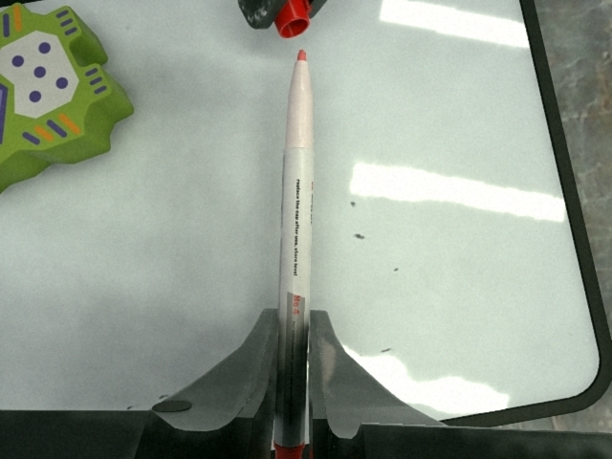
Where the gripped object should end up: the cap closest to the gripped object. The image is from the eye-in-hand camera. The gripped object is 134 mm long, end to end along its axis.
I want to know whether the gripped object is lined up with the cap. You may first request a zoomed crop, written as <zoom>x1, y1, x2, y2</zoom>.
<zoom>240, 0, 390, 150</zoom>
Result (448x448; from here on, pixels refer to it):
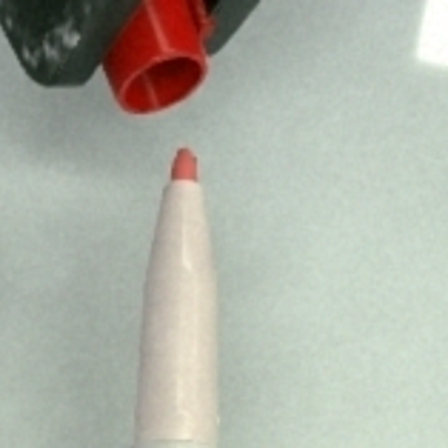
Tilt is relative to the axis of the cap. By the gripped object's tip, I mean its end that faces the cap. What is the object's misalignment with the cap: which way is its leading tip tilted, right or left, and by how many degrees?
Right, 22 degrees
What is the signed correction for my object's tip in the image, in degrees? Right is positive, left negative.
-22°
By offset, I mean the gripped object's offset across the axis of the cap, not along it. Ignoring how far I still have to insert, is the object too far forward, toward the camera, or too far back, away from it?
It's too far back.
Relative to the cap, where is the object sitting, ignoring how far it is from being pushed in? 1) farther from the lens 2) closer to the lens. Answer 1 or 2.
1
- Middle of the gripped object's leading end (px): (185, 148)
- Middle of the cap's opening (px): (162, 84)
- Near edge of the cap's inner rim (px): (154, 63)
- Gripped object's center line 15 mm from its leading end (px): (180, 286)
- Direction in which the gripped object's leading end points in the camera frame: [0.03, -1.00, 0.01]
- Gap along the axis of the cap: 5.6 mm
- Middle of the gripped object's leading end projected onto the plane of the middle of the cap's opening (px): (167, 102)
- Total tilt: 23°
